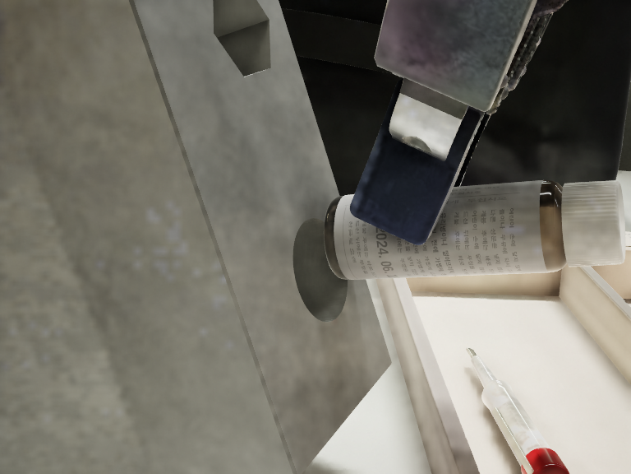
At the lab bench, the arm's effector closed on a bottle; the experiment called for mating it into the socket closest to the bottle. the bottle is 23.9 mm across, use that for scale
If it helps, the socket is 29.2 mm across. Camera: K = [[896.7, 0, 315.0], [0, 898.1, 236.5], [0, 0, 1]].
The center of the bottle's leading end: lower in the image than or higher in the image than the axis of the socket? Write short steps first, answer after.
Leading end at (337, 238), socket at (321, 269)
Gap along the axis ≈ 3.3 mm
Pushed straight in, it lands at (327, 239)
Its miss has a component of 28.3 px up in the image
Scale that way ≈ 3.55 px/mm
Offset = 28.3 / 3.55 = 8.0 mm
So: higher
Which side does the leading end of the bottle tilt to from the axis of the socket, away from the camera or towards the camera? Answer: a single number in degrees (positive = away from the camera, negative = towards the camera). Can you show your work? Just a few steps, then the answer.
If it were straight, the bottle would be seen about 61° from end-on
It's seen about 69° from end-on
Its back end leans 69 - 61 = 8° away from the camera, so its leading end points towards the camera
So: -8
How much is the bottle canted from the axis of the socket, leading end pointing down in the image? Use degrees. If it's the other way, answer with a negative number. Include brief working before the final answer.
Leading end at (337, 238)
50 mm back along its center line: (514, 227)
If it were straight, that would be at (505, 205)
The difference has a component of 23.3 px down in the image
At about 3.87 px/mm, that's 23.3 / 3.87 = 6.0 mm
Its back end leans asin(6.0 / 50) = 7° that way, so its leading end points up in the image
So: -7
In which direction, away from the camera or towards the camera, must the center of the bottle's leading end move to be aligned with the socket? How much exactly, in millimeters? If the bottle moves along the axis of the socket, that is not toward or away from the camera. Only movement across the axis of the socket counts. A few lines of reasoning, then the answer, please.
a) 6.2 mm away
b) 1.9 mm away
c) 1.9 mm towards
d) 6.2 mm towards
Leading end at (337, 238), socket at (321, 269)
Gap along the axis ≈ 3.3 mm
Pushed straight in, it lands at (327, 239)
Its miss has a component of 10.9 px away from the camera
Scale that way ≈ 1.75 px/mm
Offset = 10.9 / 1.75 = 6.2 mm
So: d
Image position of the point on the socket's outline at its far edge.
(345, 264)
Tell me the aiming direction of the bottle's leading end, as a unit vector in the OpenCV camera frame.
[-0.92, 0.05, 0.39]
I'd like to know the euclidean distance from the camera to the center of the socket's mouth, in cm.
25.1 cm
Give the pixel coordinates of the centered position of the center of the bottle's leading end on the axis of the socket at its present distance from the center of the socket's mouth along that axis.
(331, 268)
